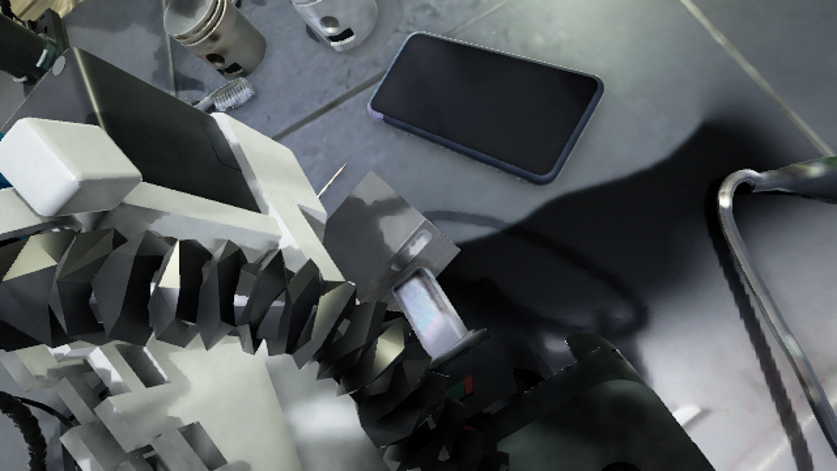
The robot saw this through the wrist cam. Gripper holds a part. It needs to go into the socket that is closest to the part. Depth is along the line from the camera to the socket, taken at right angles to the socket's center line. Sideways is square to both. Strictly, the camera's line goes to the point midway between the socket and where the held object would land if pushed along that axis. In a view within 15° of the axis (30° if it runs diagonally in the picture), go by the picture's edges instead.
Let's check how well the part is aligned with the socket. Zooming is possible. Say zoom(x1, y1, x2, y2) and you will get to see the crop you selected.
zoom(320, 210, 520, 410)
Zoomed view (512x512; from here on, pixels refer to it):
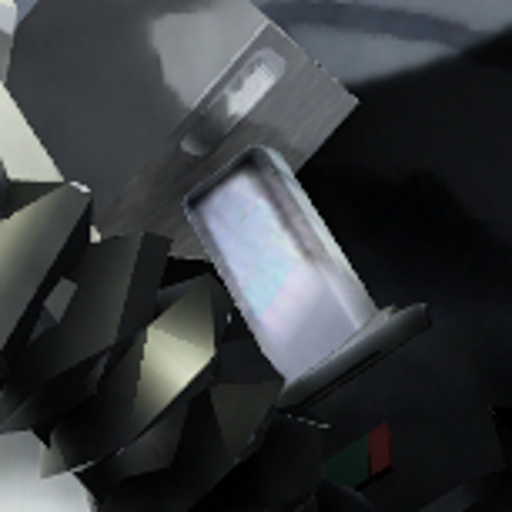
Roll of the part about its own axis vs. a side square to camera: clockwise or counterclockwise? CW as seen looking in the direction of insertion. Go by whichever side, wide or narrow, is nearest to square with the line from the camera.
counterclockwise
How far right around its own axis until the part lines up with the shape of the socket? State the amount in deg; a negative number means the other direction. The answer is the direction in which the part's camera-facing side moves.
3
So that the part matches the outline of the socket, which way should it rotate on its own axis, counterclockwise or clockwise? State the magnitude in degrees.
3° clockwise
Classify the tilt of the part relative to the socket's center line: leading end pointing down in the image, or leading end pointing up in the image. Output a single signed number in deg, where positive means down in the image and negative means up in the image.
-13
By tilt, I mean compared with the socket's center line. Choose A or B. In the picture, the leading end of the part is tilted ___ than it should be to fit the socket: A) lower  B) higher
B
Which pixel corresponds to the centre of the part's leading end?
(226, 171)
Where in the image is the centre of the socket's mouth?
(231, 107)
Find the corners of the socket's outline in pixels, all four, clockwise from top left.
(258, 52), (282, 71), (205, 158), (175, 147)
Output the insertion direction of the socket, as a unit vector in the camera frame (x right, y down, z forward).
[-0.67, -0.62, 0.41]
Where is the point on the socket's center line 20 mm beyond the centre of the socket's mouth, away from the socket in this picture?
(302, 177)
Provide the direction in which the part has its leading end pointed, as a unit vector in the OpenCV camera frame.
[-0.50, -0.78, 0.38]
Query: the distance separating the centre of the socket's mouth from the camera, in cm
17.5 cm
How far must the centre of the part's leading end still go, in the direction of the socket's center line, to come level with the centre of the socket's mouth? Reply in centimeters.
0.96 cm
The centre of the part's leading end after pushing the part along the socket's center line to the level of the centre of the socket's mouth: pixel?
(192, 137)
